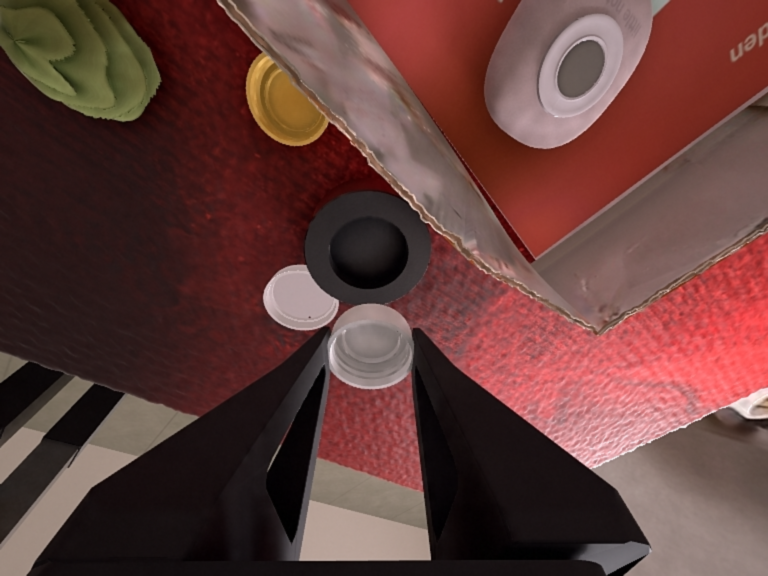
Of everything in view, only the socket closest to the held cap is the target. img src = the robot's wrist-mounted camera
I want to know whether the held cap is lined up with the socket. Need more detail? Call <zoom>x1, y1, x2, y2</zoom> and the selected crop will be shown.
<zoom>250, 190, 490, 430</zoom>
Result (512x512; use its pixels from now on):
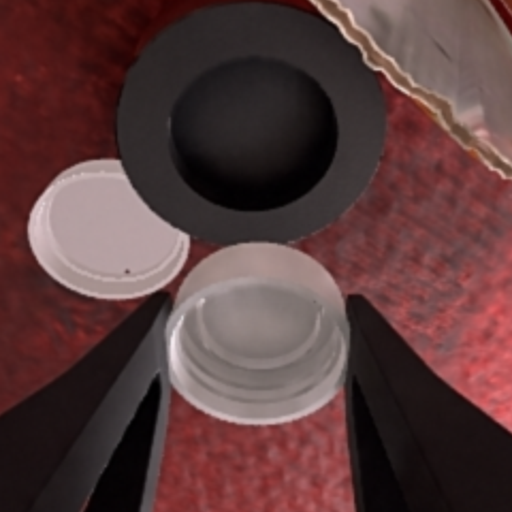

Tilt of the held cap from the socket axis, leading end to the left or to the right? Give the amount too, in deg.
Right, 4.3 degrees

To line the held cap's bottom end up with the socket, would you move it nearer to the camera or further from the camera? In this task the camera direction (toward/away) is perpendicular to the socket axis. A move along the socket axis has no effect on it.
Nearer

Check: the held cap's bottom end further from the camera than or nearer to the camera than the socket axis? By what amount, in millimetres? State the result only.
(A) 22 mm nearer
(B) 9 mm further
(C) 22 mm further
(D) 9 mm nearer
C

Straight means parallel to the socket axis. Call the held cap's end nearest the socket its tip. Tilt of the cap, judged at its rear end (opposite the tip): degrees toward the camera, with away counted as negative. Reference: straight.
5.0°

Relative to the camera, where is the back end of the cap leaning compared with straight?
Toward the camera
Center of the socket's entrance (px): (253, 140)
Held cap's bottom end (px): (260, 309)
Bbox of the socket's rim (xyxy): [167, 56, 338, 211]
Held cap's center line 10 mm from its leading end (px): (258, 342)
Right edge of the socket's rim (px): (338, 133)
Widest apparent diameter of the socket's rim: 171 px
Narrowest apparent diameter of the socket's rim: 154 px
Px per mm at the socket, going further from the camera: 4.0
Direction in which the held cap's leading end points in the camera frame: [-0.01, -0.46, 0.89]
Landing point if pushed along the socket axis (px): (253, 222)
